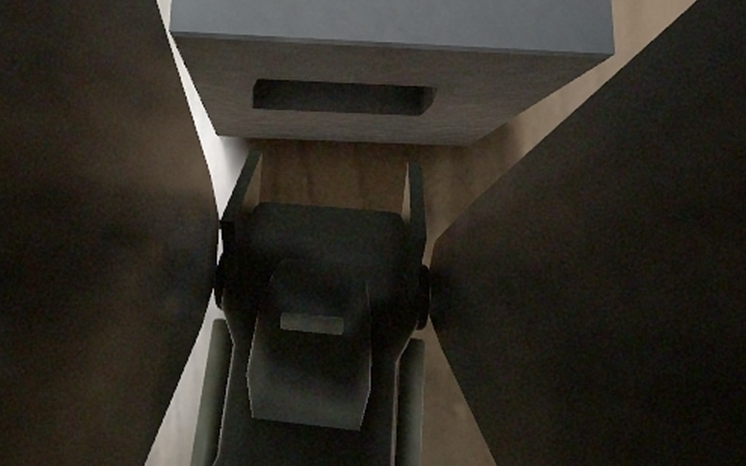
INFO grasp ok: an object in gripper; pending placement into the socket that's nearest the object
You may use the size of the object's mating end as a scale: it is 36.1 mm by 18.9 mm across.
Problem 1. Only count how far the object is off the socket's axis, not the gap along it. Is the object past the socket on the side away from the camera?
No
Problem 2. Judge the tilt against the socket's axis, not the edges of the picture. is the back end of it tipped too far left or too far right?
left
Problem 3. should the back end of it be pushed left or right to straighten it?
right
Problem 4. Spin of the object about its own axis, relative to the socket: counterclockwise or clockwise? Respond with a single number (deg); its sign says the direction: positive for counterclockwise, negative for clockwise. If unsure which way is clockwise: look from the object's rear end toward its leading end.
9
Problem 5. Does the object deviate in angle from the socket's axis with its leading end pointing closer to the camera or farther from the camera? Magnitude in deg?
Farther, 9 degrees
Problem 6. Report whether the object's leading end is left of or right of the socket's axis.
Left
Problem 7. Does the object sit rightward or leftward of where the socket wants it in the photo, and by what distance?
Leftward, 1 mm
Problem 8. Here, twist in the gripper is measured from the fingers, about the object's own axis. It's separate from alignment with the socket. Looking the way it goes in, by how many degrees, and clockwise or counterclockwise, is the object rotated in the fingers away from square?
It's rotated 9° counterclockwise away from square.
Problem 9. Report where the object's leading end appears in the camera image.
(333,155)
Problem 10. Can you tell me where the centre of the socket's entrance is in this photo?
(342,99)
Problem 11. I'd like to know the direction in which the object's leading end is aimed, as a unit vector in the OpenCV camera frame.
[0.10, -0.94, 0.33]
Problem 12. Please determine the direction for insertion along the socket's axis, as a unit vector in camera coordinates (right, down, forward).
[0.02, -0.98, 0.18]
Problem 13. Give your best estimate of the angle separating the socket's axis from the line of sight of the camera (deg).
73 degrees
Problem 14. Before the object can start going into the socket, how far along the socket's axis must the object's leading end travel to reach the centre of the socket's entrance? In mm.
14 mm
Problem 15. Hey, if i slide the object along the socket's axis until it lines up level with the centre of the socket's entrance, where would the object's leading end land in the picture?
(335,80)
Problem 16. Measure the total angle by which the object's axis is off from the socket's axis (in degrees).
10 degrees
